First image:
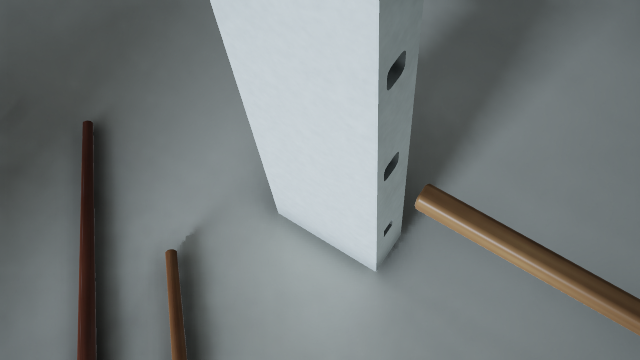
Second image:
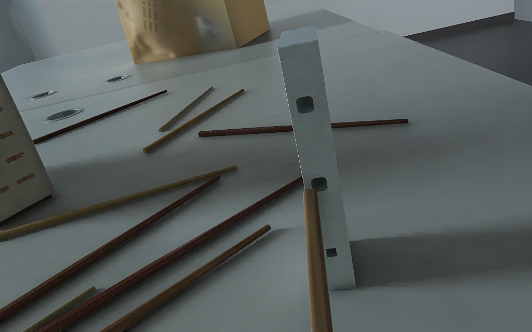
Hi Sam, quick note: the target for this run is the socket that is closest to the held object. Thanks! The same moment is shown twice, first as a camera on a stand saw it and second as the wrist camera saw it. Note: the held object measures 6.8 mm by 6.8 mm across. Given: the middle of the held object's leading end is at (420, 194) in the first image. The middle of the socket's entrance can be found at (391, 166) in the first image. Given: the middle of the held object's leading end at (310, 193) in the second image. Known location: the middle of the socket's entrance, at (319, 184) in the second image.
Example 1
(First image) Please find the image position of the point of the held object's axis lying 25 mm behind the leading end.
(505, 242)
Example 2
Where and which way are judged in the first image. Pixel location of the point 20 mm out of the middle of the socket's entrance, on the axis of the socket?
(455, 200)
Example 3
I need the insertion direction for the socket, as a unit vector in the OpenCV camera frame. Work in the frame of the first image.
[-0.82, -0.47, 0.32]
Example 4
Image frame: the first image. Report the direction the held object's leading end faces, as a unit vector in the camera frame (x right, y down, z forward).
[-0.84, -0.49, 0.25]
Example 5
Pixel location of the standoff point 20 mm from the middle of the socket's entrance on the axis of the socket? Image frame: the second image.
(320, 204)
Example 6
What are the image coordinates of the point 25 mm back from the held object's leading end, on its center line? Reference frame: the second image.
(313, 225)
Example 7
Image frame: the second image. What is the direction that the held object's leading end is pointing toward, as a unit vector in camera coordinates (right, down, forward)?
[0.04, -0.49, 0.87]
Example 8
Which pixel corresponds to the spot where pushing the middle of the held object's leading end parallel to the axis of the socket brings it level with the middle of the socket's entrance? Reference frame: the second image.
(310, 182)
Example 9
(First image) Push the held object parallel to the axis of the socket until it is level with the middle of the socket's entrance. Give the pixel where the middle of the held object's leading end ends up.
(383, 174)
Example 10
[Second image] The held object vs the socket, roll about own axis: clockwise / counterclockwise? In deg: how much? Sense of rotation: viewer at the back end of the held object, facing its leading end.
Clockwise, 2 degrees
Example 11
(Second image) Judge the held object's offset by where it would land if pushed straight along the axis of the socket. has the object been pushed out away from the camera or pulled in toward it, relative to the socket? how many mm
pulled in toward the camera, 1.4 mm
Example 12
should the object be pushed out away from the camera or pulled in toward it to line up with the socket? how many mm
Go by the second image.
pushed out away from the camera, 1.4 mm
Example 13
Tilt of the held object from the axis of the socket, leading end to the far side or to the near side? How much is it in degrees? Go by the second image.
Near side, 4 degrees
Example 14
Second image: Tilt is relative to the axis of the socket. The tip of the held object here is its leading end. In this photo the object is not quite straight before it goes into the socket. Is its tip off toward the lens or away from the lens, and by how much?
Toward the lens, 4°
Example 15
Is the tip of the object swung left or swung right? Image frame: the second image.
It's swung left.
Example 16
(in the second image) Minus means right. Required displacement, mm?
-4.5 mm
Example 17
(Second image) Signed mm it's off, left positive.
4.5 mm
